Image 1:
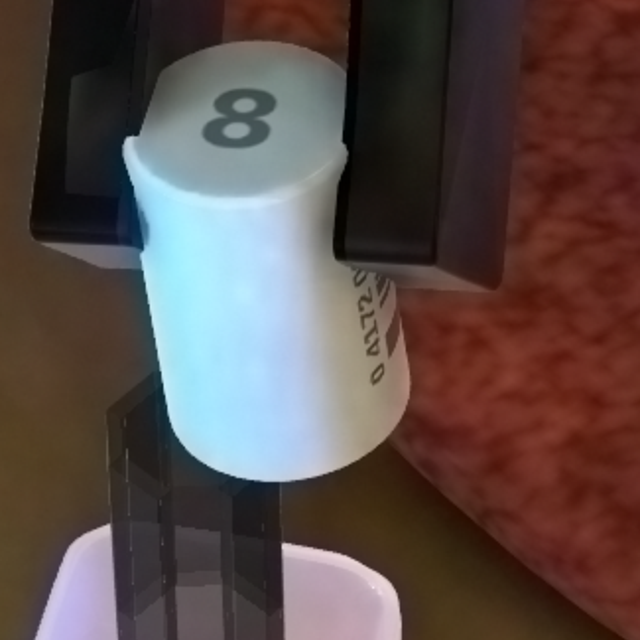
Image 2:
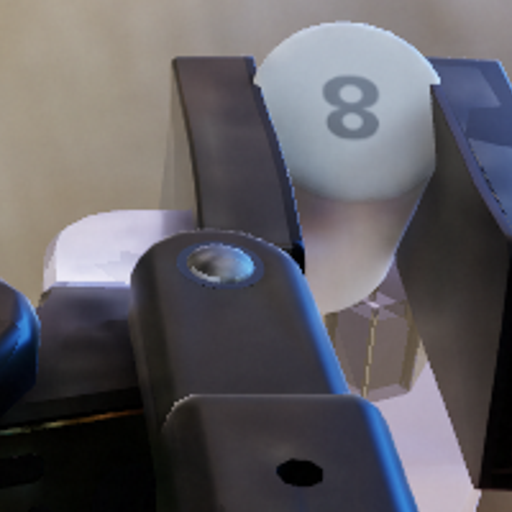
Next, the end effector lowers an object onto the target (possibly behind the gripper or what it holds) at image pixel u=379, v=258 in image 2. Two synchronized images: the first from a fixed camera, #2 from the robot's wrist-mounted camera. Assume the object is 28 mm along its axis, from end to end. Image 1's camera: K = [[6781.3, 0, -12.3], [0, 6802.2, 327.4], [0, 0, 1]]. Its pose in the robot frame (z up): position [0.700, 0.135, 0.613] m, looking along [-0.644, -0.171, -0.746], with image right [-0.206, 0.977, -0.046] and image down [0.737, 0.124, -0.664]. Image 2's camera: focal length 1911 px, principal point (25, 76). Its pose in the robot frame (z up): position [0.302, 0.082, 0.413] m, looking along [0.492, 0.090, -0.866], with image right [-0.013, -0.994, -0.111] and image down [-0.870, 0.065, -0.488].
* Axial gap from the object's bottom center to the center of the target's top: 6.5 mm
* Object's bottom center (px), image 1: (289, 395)
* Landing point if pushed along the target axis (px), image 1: (290, 453)
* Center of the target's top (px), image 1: (192, 433)
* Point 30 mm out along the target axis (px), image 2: (396, 118)
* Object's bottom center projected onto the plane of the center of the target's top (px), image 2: (304, 256)
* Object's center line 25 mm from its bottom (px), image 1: (245, 144)
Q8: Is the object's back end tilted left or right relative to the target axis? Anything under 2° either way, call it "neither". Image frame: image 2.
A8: Right
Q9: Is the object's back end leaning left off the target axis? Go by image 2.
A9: No
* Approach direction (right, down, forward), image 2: [0.11, 0.49, 0.87]
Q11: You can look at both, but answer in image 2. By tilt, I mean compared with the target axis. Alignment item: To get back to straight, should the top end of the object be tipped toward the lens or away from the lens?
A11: The top end should be tipped 2° away from the lens.
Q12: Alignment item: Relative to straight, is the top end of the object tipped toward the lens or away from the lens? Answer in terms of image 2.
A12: The top end is tipped 2° toward the lens.
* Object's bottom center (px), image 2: (305, 229)
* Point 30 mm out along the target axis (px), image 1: (182, 154)
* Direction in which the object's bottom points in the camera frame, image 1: [0.15, 0.71, 0.69]
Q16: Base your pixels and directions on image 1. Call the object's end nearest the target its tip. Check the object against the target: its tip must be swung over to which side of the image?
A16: Left
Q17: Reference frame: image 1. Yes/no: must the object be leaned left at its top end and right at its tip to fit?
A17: no
